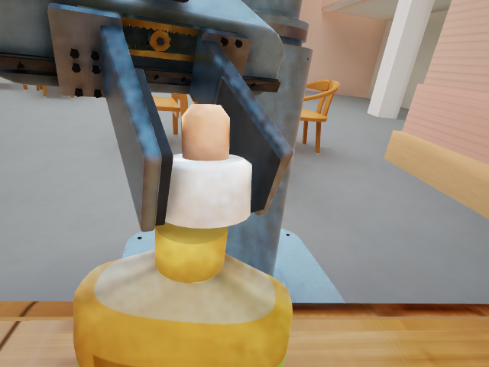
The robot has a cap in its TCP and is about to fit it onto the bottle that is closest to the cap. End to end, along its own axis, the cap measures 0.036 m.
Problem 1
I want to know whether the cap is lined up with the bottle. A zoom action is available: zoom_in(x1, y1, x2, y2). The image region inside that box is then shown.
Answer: zoom_in(50, 60, 310, 320)
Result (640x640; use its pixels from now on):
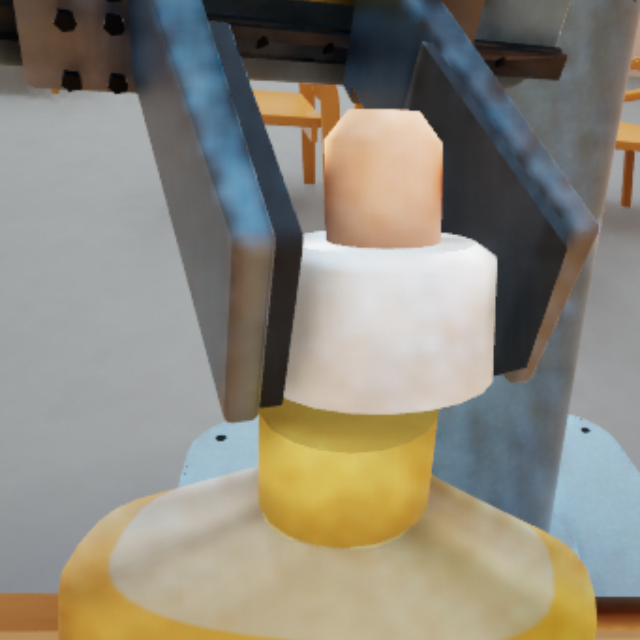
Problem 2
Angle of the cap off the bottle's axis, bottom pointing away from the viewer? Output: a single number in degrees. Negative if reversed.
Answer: -10
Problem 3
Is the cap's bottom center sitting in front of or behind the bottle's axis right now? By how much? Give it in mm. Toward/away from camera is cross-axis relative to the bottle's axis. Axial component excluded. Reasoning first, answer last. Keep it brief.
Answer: Bottom at x=383, y=373, bottle at x=350, y=401
Gap along the axis ≈ 3.8 mm
Pushed straight on, it lands at x=381, y=397
Its miss has a component of 5.6 px away from the viewer
Scale that way ≈ 3.63 px/mm
Offset = 5.6 / 3.63 = 1.5 mm
Answer: Behind, 1.5 mm
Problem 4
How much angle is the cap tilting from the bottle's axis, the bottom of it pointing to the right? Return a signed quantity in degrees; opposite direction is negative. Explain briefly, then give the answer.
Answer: Bottom at x=383, y=373
30 mm back along its center line: x=384, y=158
If it were straight, that would be at x=400, y=164
The difference has a component of 16.5 px to the left
At about 7.8 px/mm, that's 16.5 / 7.8 = 2.1 mm
Its upper end leans asin(2.1 / 30) = 4° that way, so its bottom points to the right
Answer: 4
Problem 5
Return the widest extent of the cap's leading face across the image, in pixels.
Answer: 222 px
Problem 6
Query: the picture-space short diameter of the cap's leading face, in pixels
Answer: 71 px
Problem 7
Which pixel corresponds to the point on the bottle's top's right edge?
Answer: x=440, y=405
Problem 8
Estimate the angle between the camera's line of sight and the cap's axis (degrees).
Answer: 72°
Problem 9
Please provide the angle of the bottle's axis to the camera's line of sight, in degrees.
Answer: 59°
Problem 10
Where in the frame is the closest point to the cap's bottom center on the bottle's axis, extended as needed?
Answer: x=352, y=377
